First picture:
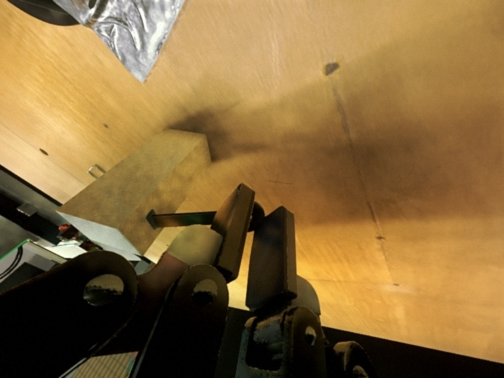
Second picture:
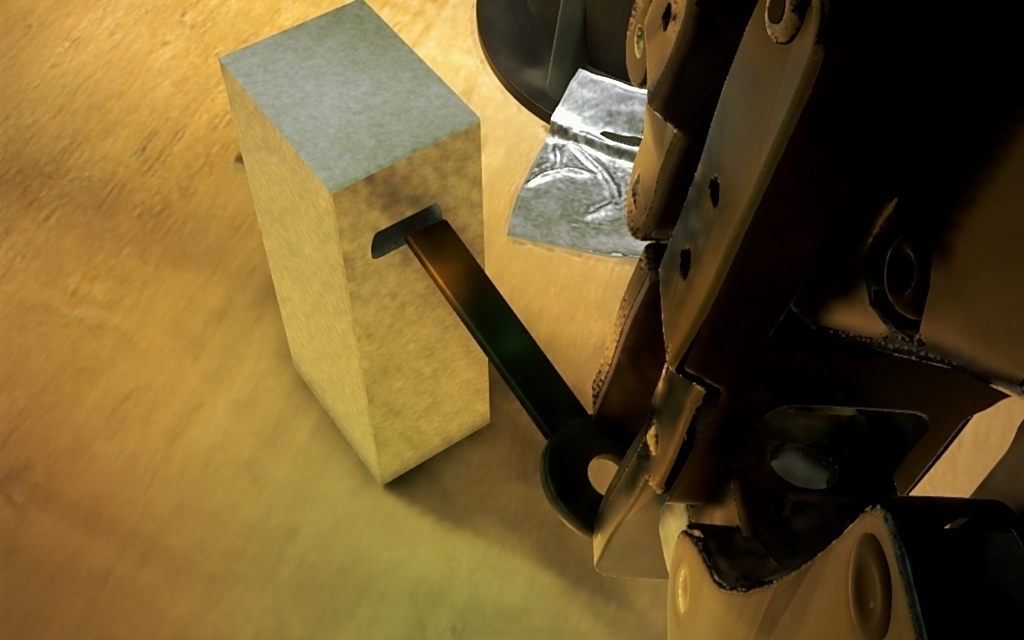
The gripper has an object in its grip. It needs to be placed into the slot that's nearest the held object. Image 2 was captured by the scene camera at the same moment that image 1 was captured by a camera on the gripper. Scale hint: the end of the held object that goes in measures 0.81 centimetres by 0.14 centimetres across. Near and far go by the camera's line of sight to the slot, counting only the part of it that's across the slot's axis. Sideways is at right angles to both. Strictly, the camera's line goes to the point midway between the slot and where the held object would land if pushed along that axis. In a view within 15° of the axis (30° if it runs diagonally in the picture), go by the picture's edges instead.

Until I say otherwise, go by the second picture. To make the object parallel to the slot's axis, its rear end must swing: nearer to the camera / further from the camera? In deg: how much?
17 degrees nearer
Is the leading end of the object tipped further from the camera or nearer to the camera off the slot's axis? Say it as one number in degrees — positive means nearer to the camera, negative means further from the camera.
17
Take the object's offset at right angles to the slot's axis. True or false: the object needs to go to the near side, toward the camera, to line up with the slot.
False
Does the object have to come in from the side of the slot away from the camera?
No
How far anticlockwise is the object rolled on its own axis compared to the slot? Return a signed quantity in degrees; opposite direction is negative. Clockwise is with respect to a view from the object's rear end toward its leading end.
-13
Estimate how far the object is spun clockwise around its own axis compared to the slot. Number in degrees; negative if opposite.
13
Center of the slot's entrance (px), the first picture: [153, 220]
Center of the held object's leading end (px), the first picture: [153, 221]
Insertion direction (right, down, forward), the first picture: [-0.96, -0.20, 0.21]
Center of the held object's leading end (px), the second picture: [423, 226]
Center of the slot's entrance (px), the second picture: [406, 230]
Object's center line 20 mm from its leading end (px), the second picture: [503, 333]
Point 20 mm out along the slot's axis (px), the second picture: [482, 318]
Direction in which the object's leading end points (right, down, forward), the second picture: [-0.58, -0.78, 0.22]
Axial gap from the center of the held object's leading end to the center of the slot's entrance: 2.0 mm
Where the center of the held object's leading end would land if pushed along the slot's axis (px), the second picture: [416, 218]
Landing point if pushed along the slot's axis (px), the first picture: [150, 220]
